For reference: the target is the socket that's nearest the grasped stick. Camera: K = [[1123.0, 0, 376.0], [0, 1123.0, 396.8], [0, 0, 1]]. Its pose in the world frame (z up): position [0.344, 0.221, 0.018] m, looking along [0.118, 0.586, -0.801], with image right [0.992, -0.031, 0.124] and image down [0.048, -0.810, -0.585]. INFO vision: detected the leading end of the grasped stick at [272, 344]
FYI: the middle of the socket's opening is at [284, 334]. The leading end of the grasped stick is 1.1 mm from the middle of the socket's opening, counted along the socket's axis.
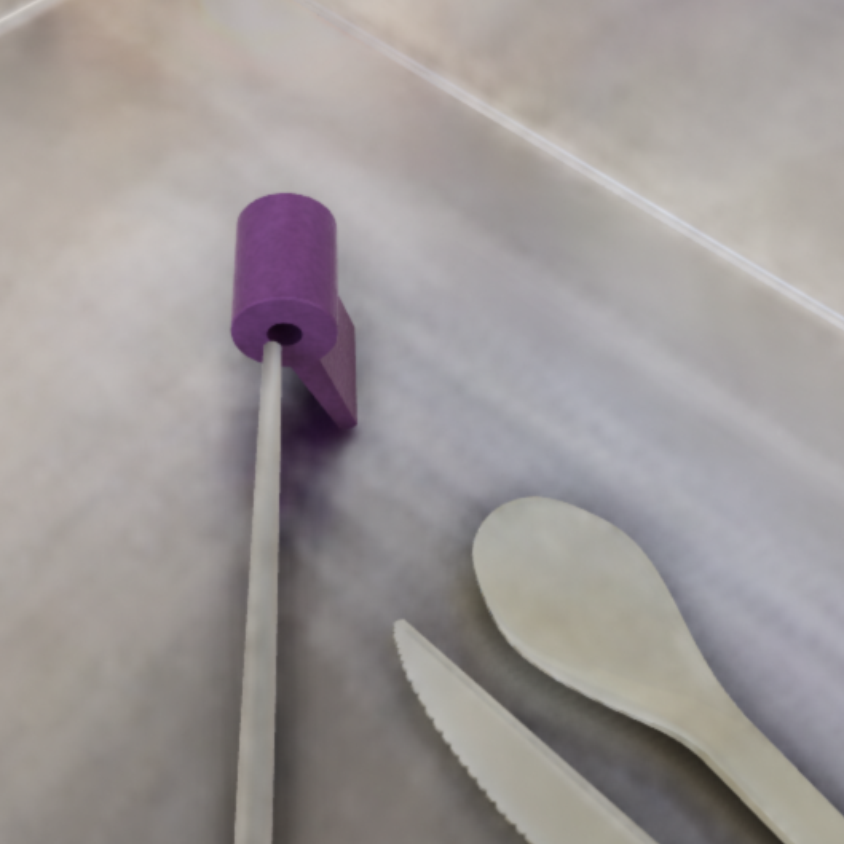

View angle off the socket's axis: 51°
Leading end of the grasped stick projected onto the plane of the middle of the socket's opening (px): [272, 339]

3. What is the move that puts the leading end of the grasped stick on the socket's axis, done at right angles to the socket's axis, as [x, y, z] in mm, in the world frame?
[2.3, 0.0, 1.9]

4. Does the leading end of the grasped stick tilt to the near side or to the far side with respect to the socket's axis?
Near side
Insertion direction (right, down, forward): [-0.03, -0.81, 0.59]

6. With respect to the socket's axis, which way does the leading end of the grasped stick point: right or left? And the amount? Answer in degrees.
0°

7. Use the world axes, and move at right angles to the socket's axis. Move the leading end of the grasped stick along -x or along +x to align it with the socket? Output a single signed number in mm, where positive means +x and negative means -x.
+2

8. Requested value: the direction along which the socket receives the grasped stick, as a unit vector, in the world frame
[0.00, 1.00, 0.00]

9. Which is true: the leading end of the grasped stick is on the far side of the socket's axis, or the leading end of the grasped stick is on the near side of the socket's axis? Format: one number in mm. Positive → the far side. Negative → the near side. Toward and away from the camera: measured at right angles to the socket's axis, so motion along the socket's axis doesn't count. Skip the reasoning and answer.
+2

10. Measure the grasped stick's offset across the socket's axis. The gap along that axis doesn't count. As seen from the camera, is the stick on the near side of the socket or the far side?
far
